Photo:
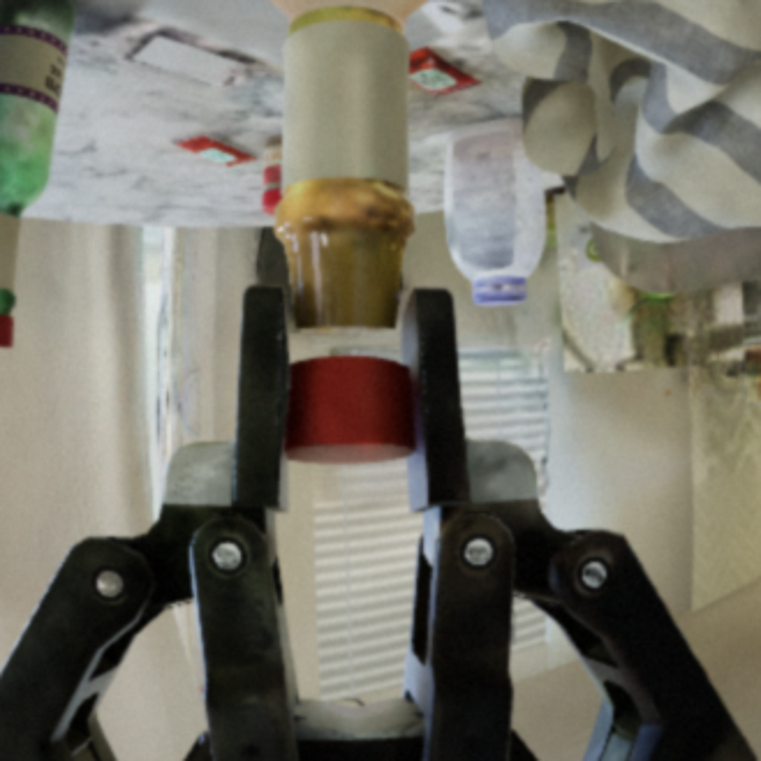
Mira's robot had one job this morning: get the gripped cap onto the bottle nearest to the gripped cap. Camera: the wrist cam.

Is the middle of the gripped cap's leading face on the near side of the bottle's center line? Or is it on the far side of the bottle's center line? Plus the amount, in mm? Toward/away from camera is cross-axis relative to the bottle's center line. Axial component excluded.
Can't tell exactly from this view: probably between 17.0 mm to the near side and 7.0 mm to the far side. I'd look again from closer, or from another side.
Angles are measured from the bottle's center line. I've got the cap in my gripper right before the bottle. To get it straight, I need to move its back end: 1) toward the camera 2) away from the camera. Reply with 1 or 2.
2
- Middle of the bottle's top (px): [345, 330]
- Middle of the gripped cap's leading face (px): [344, 374]
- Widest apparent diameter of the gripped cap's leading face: 132 px
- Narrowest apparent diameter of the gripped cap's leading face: 36 px
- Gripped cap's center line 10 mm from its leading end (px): [346, 429]
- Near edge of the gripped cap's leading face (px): [344, 354]
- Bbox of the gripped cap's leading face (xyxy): [278, 354, 410, 391]
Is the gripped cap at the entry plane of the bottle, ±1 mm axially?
No
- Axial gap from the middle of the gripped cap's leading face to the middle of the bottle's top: 8.0 mm
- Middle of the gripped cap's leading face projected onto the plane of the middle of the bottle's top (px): [344, 330]
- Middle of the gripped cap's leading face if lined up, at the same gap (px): [346, 374]
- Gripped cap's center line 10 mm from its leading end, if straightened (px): [345, 430]
